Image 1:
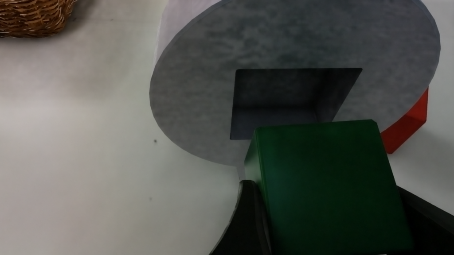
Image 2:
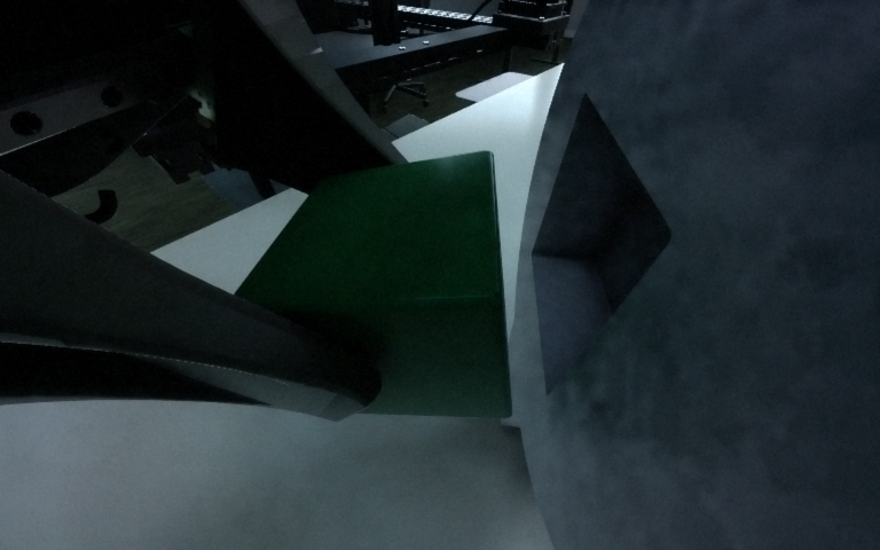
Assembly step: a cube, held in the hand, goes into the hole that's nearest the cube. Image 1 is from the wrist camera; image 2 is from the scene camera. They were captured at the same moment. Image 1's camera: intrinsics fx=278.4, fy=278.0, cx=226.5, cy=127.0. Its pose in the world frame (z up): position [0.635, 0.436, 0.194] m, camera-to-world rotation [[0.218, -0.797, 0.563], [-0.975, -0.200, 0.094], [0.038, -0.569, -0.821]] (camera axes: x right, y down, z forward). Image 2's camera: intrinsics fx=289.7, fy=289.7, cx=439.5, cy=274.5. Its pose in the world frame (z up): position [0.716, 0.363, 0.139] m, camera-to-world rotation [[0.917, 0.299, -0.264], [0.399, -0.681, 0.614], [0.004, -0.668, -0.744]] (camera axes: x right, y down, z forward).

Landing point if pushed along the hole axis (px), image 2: [557, 290]
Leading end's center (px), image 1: [299, 142]
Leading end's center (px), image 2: [503, 284]
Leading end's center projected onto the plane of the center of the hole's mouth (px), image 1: [294, 119]

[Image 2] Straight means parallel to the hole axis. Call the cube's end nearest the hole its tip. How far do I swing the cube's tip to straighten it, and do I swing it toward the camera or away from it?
7°, away from the camera

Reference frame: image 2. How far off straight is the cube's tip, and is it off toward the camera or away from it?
7°, toward the camera
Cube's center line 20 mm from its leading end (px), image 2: [427, 289]
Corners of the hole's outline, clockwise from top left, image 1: [235, 69], [363, 67], [322, 137], [229, 140]

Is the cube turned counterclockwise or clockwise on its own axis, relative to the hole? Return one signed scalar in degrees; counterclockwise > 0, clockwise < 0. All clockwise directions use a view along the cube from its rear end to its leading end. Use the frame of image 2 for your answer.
1

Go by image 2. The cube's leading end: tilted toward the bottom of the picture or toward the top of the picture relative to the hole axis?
Up

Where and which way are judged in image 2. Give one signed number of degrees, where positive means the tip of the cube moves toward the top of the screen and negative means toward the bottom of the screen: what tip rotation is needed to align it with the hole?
-10
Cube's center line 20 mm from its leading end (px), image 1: [307, 184]
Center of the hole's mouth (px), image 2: [565, 249]

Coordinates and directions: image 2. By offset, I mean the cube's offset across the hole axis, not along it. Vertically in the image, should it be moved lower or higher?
Higher

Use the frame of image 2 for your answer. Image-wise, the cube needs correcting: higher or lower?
Higher
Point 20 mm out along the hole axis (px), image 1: [294, 145]
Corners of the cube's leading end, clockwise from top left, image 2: [493, 146], [503, 279], [513, 420], [502, 298]
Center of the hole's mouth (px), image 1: [286, 109]

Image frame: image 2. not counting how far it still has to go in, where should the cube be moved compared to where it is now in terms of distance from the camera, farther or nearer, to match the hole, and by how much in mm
nearer, 2.2 mm

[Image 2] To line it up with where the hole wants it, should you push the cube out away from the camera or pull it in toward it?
Pull in
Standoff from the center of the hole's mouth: 13.5 mm

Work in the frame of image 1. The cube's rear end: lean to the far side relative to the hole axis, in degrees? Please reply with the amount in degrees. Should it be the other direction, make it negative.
12

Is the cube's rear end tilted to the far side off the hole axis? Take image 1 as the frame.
Yes
